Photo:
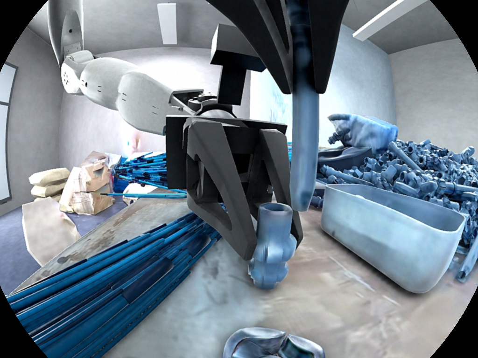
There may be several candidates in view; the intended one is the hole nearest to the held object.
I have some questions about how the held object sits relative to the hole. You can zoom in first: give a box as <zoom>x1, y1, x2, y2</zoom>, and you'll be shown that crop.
<zoom>220, 130, 340, 250</zoom>
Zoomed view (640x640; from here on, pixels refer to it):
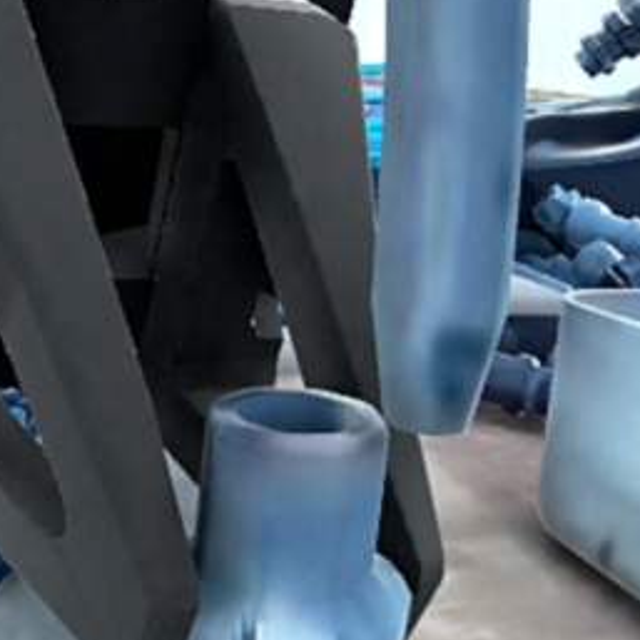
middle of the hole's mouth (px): x=297, y=413
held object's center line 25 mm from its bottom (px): x=454, y=90
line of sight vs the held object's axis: 71°
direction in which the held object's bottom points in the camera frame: [-0.03, 0.98, 0.18]
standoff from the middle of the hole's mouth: 1 mm
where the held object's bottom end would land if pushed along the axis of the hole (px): x=424, y=437
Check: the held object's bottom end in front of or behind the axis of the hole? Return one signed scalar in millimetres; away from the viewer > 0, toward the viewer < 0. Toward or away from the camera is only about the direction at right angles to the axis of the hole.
-3
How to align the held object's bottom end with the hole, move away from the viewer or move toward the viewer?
away
